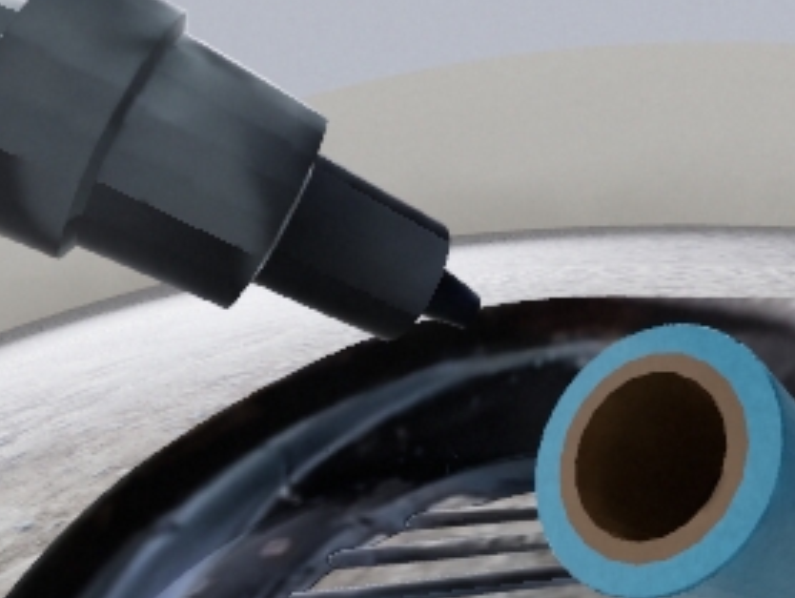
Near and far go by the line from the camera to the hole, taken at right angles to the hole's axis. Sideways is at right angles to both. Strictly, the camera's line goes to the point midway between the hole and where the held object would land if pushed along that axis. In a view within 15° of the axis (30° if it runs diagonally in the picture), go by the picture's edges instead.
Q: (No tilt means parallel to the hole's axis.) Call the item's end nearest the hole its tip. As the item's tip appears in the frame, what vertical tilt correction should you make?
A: Tip tilted down
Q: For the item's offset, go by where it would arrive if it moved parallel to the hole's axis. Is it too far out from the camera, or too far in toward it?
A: Too far out from the camera, 8 mm.
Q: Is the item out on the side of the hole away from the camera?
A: Yes
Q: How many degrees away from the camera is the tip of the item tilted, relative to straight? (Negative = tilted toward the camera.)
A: -3°
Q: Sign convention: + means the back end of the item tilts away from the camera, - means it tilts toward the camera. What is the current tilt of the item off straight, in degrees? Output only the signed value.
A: +3
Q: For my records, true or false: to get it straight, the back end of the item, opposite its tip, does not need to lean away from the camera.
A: True
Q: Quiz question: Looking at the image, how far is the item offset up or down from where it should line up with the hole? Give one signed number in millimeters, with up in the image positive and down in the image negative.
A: +4 mm
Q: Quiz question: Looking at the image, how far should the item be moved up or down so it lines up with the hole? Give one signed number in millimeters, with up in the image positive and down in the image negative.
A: -4 mm
